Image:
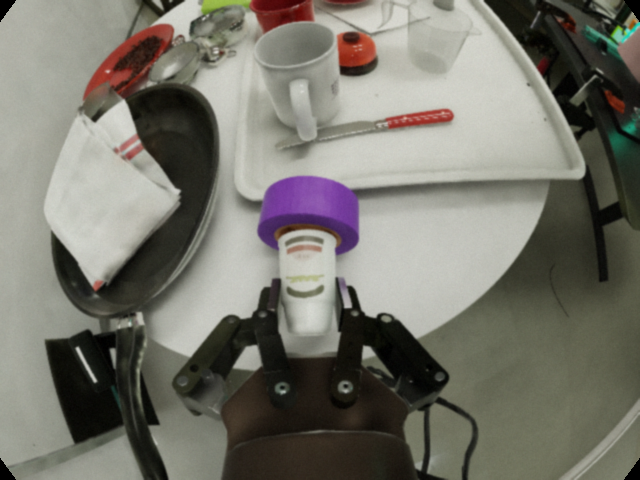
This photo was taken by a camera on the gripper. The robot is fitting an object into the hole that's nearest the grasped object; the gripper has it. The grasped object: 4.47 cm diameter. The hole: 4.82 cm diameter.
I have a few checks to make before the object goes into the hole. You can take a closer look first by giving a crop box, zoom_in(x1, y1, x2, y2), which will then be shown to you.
zoom_in(200, 220, 370, 390)
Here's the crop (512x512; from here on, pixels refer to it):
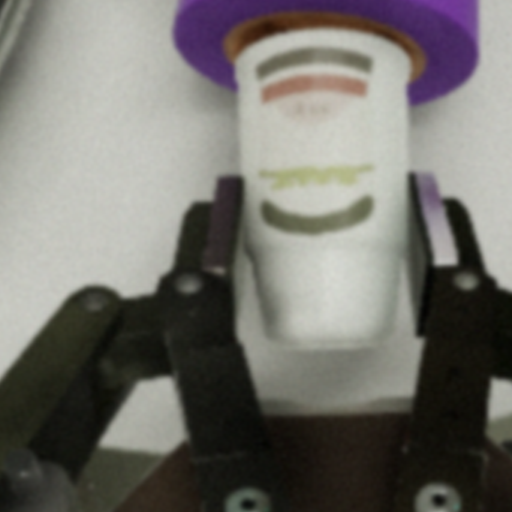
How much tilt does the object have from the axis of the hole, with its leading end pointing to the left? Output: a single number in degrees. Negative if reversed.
+6
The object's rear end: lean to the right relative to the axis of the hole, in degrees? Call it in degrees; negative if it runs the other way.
+6
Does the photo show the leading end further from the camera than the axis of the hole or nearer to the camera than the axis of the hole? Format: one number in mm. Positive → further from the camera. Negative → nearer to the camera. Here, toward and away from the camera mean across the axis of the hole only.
-5.0
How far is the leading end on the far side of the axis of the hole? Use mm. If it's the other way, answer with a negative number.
-5.0
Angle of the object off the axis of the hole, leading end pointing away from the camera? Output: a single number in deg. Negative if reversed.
0
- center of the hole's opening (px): [324, 58]
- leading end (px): [322, 65]
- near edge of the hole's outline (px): [328, 17]
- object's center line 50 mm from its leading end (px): [326, 260]
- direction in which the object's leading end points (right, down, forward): [-0.04, -0.92, 0.40]
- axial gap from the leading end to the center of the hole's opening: 4.1 mm
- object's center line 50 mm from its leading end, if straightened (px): [305, 259]
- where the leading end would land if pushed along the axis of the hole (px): [324, 50]
